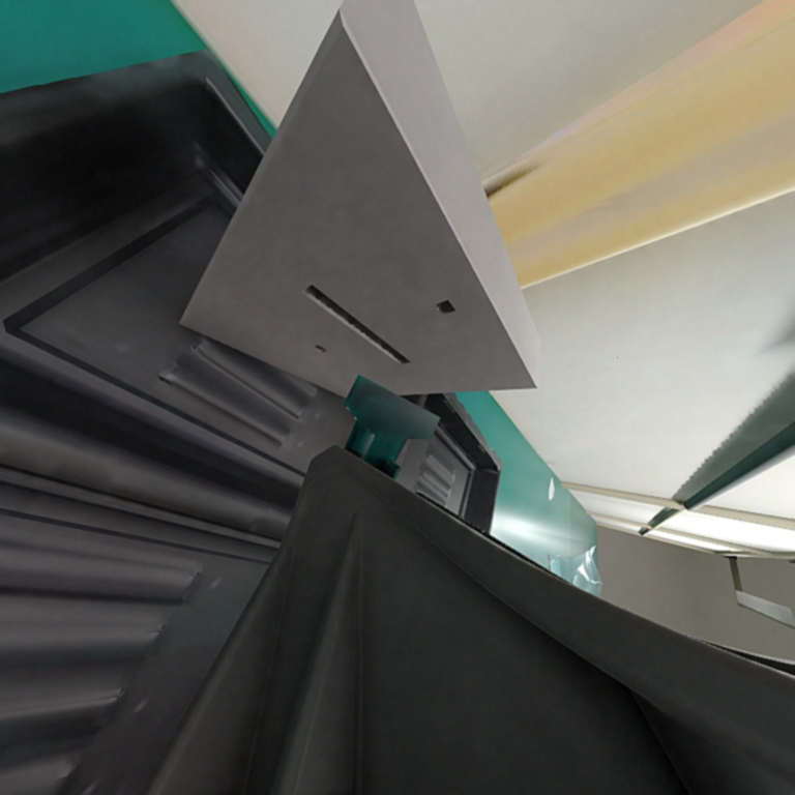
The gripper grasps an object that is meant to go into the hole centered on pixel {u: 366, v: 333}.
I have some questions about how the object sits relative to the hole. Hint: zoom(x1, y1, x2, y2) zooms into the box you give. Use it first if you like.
zoom(240, 220, 530, 510)
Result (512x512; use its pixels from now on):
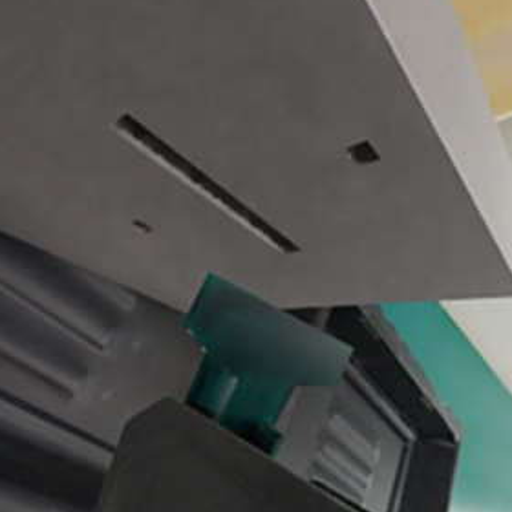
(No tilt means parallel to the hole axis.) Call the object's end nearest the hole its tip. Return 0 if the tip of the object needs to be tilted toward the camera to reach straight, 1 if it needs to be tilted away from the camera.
1
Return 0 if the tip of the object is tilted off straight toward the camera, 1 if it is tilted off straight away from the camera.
0
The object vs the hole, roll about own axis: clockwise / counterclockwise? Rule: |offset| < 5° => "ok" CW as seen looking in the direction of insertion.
Counterclockwise
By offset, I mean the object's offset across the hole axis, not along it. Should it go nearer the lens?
Yes
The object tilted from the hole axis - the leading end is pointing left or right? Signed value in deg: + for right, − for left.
12
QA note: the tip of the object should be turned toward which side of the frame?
Left
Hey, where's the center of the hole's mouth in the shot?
[222, 199]
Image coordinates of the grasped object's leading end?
[293, 312]
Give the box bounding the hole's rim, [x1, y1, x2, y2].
[107, 113, 302, 254]
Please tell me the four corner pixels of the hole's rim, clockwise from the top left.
[107, 126], [127, 113], [302, 250], [282, 254]
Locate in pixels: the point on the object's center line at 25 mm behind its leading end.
[246, 409]
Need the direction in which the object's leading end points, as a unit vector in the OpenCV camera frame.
[0.44, -0.90, -0.01]
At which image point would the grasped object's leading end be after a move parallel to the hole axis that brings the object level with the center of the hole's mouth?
[309, 236]
